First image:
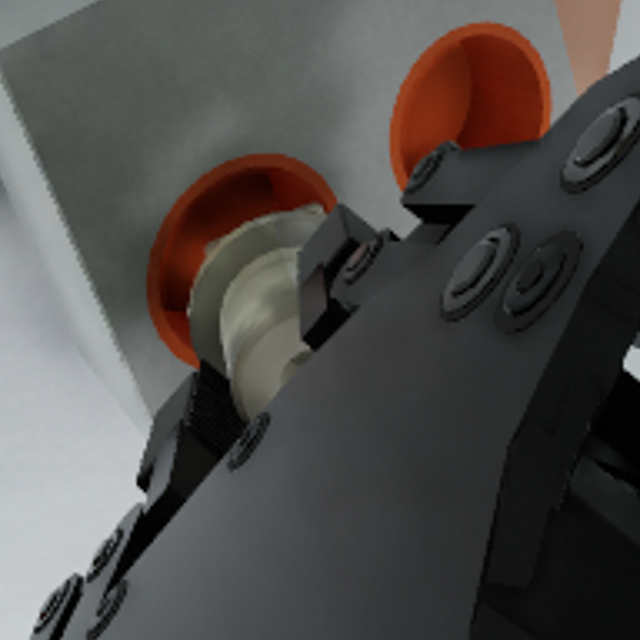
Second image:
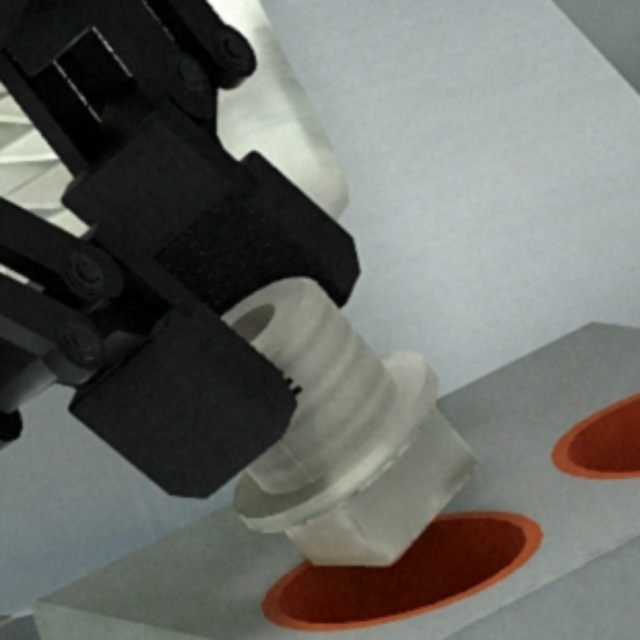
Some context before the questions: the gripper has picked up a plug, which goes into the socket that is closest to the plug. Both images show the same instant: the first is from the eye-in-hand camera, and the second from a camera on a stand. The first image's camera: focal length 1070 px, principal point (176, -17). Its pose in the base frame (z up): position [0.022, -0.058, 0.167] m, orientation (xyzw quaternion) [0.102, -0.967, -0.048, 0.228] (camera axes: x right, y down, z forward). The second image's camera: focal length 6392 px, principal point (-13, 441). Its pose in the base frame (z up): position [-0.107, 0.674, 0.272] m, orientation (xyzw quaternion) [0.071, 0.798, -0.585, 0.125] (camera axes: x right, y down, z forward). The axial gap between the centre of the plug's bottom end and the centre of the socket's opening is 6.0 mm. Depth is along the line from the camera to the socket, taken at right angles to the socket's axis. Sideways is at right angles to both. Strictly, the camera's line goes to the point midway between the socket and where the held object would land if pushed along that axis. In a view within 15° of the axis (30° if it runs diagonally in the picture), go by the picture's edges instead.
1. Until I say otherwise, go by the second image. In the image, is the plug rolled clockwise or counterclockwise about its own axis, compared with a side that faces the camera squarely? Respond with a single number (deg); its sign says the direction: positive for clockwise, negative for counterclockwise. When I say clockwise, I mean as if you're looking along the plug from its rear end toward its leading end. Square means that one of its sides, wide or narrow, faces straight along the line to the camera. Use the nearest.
-23
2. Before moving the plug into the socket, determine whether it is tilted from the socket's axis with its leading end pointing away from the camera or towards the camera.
away
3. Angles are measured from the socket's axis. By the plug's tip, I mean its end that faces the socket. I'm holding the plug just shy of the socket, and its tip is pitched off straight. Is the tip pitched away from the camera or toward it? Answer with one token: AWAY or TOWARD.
AWAY
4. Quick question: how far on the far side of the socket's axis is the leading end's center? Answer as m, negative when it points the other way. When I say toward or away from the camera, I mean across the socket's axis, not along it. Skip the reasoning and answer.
0.0007
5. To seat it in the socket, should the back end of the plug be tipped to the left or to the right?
right
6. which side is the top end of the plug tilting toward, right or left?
left
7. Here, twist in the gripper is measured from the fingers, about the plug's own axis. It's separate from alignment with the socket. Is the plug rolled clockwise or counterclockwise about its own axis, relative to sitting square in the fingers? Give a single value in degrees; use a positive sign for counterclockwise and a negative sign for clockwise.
-30
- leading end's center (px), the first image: (281, 275)
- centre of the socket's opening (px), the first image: (250, 264)
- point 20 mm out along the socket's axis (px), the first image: (327, 323)
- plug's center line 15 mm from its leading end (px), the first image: (298, 326)
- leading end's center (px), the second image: (399, 516)
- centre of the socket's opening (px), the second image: (401, 570)
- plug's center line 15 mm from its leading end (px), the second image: (318, 421)
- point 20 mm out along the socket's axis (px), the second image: (354, 408)
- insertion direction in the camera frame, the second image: [0.28, 0.92, 0.28]
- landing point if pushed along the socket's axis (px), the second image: (413, 564)
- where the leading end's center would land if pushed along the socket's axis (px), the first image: (259, 259)
